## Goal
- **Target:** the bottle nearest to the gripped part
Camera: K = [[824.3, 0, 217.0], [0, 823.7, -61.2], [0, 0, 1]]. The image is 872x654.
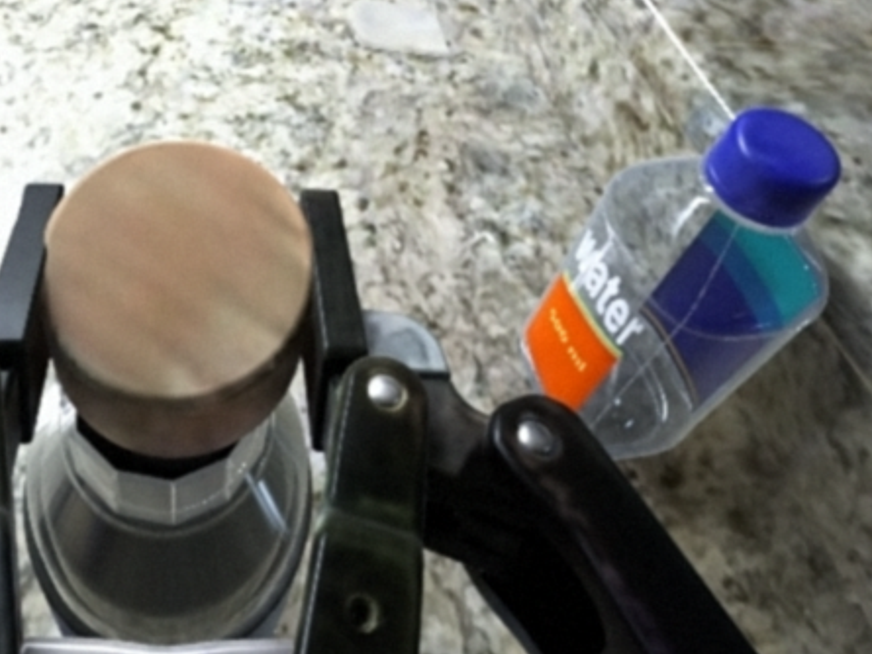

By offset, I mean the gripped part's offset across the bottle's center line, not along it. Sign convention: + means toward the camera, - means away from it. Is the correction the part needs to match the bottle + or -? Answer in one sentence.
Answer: The correction is +.
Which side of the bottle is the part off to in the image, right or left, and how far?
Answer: Right, 2.2 mm
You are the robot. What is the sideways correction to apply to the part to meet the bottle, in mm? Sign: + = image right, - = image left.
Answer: -2.2 mm
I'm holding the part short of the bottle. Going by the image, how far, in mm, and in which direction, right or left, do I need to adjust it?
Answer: 2.2 mm, left
